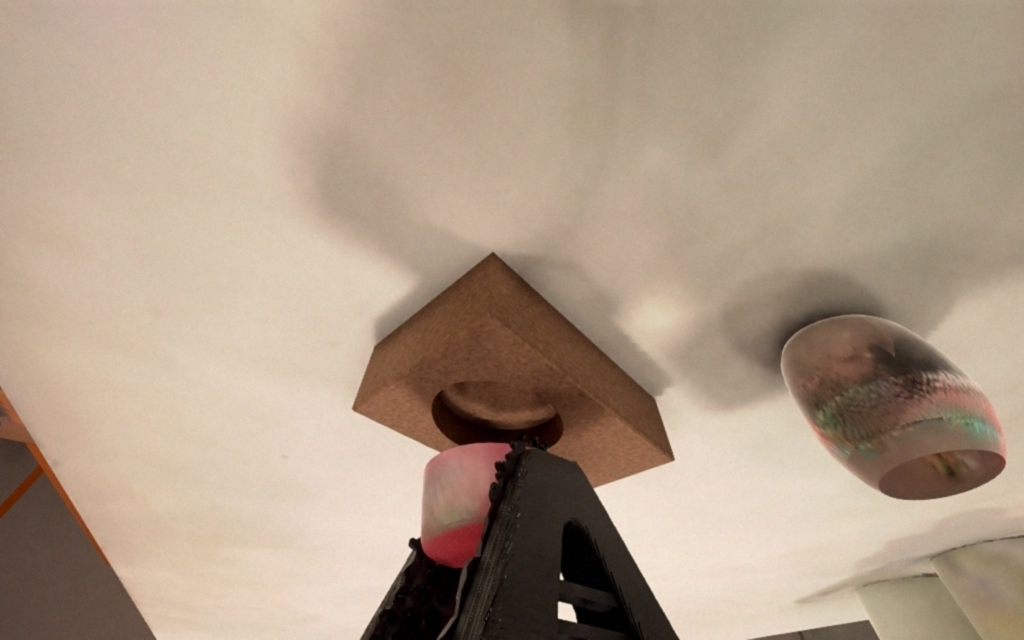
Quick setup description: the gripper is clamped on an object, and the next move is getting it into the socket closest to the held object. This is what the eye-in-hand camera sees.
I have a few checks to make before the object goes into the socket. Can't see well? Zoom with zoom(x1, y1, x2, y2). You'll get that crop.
zoom(390, 280, 680, 570)
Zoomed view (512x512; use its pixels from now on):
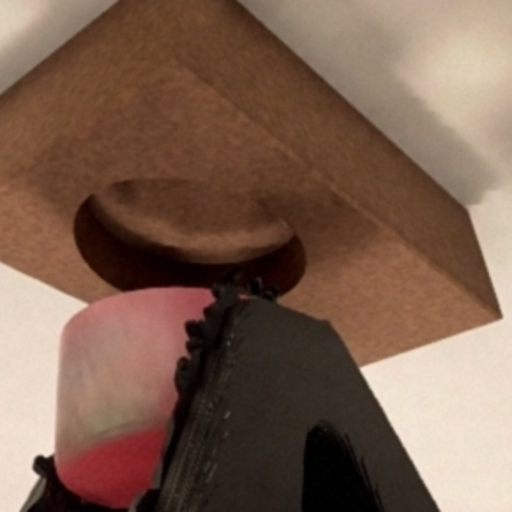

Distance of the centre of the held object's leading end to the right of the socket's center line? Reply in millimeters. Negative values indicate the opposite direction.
0.0

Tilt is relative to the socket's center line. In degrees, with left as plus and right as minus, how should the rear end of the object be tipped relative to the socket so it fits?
+7.7°

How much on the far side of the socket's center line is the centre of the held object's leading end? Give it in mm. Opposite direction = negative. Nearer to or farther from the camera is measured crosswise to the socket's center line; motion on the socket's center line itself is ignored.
0.4
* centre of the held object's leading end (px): (185,350)
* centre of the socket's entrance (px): (188,253)
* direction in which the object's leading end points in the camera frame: [-0.13, -0.68, 0.72]
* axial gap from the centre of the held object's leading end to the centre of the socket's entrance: 13.5 mm
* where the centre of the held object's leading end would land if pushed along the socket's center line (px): (188,255)
